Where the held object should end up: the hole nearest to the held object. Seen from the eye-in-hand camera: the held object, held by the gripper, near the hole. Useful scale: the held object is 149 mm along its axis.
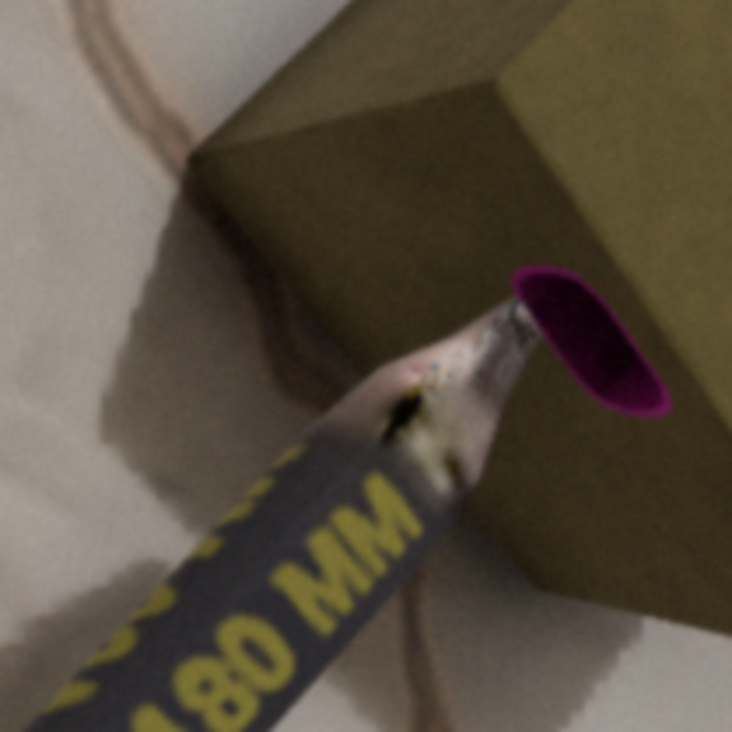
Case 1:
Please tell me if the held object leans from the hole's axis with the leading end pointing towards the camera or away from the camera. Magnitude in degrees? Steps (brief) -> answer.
If it were straight, the held object would be seen about 64° from end-on
It's seen about 65° from end-on
Its tail end leans 65 - 64 = 1° away from the camera, so its leading end points towards the camera
Answer: towards, 1 degree
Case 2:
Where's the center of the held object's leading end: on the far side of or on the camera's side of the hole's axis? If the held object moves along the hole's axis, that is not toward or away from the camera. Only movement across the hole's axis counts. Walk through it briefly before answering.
Leading end at [526, 316], hole at [590, 343]
Gap along the axis ≈ 6.7 mm
Pushed straight in, it lands at [576, 260]
Its miss has a component of 53.2 px towards the camera
Scale that way ≈ 5.66 px/mm
Offset = 53.2 / 5.66 = 9.4 mm
Answer: camera's side
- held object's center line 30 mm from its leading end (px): [273, 592]
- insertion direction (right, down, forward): [0.62, -0.71, 0.34]
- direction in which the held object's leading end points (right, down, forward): [0.64, -0.70, 0.32]
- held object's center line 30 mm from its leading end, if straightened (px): [280, 596]
